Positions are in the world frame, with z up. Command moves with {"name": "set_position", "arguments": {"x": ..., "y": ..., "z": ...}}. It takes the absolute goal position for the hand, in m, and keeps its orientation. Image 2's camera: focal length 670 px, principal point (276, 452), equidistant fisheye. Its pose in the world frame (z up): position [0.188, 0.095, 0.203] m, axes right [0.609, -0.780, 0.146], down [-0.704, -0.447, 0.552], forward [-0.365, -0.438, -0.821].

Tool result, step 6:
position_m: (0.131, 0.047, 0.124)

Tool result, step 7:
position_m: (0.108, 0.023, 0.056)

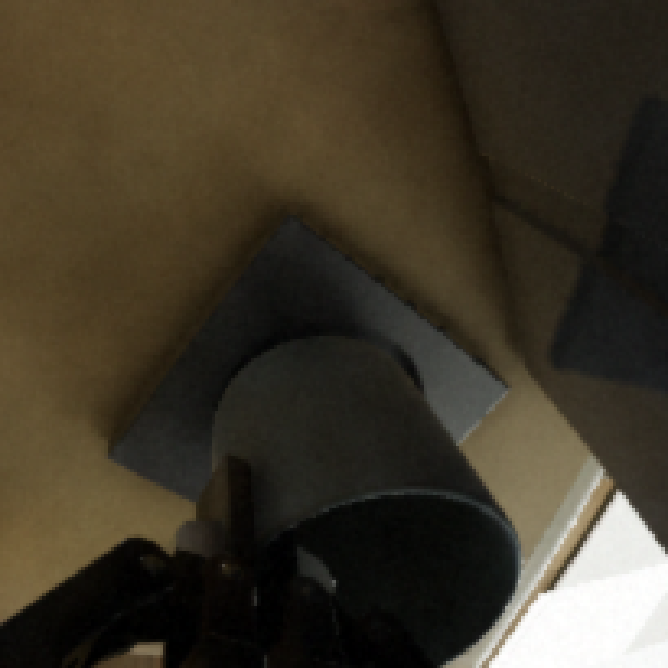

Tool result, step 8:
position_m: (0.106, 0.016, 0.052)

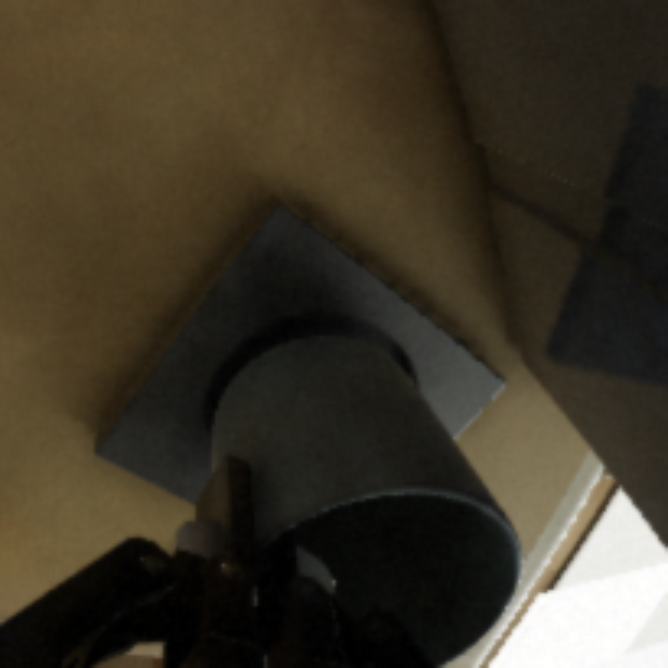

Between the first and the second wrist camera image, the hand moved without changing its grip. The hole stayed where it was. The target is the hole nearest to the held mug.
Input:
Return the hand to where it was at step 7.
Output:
{"name": "set_position", "arguments": {"x": 0.108, "y": 0.023, "z": 0.056}}
